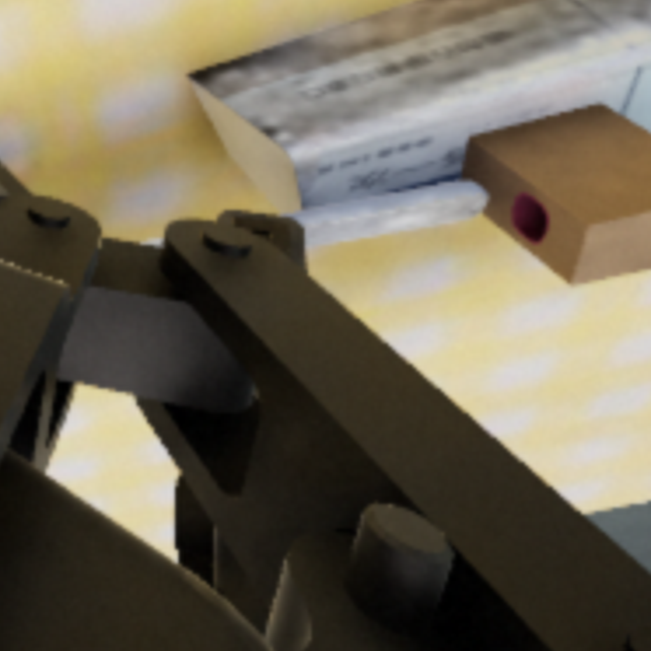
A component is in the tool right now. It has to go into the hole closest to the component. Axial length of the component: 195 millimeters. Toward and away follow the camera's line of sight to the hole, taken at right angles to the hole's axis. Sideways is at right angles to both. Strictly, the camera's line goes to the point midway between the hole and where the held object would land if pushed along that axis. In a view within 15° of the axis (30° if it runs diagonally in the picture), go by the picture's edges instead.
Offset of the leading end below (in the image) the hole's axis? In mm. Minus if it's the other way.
-9

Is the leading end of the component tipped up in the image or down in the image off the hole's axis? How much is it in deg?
Down, 4°

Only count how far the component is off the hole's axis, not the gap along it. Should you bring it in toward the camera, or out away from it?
In toward the camera

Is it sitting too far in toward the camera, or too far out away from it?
Too far out away from it

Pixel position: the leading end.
(485, 196)

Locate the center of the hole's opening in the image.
(529, 218)

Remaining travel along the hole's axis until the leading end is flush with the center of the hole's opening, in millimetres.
3 mm

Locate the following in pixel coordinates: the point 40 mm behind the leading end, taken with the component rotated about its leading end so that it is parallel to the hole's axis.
(345, 229)

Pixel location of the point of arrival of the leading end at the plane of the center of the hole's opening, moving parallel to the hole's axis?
(494, 194)
